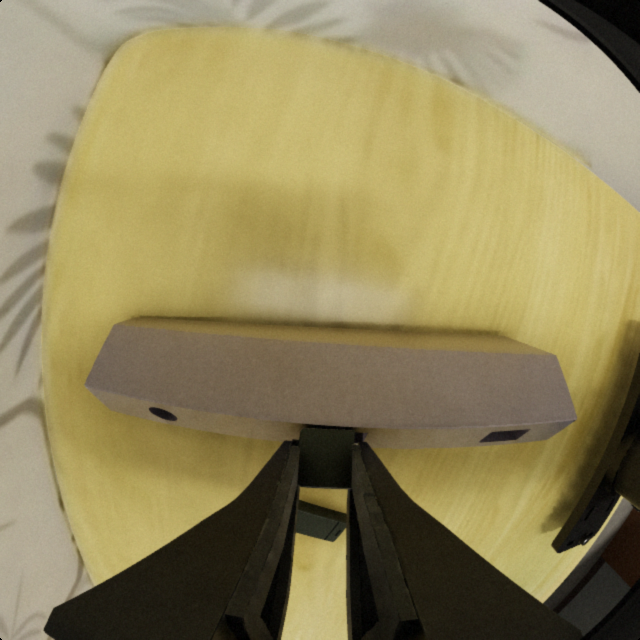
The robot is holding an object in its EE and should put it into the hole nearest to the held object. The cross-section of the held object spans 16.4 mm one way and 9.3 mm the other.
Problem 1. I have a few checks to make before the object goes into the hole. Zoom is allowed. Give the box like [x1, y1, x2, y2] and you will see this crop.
[260, 360, 420, 520]
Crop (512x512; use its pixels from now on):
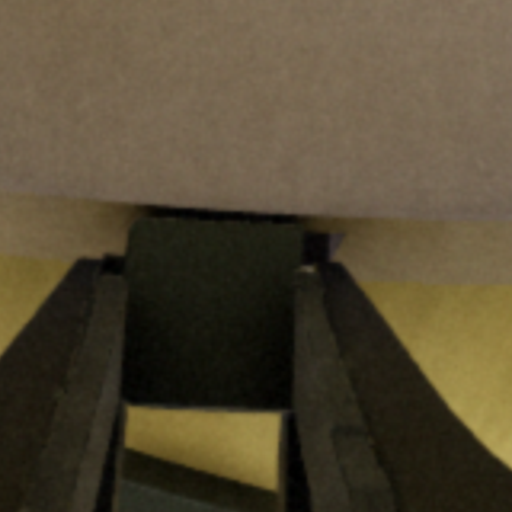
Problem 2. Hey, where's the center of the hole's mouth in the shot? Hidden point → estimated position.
(247,246)
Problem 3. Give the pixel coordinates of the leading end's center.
(214,230)
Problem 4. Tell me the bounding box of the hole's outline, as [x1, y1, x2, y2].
[158, 221, 345, 267]
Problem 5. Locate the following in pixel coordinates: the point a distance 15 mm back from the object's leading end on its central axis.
(206,382)
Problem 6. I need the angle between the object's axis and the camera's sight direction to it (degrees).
76°
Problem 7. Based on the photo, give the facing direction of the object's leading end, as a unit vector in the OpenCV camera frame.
[0.06, -0.82, 0.57]
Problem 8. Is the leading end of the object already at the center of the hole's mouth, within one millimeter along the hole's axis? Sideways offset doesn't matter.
Yes
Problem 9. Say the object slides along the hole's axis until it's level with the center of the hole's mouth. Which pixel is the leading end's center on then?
(215,223)
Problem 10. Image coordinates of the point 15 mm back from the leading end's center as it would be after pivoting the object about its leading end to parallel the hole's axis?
(204,380)
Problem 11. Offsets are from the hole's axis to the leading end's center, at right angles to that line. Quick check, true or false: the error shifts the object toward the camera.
True
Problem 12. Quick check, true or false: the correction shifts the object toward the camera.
False
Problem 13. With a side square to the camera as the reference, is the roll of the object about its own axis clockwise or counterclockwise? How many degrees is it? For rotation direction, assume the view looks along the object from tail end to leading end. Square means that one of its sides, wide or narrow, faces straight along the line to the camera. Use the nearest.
Clockwise, 1°
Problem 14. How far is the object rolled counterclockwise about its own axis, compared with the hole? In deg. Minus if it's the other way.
1
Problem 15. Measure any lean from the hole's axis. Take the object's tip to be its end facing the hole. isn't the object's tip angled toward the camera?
yes
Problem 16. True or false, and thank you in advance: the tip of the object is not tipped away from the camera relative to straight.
True
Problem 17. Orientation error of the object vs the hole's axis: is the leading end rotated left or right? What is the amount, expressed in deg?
Left, 1°
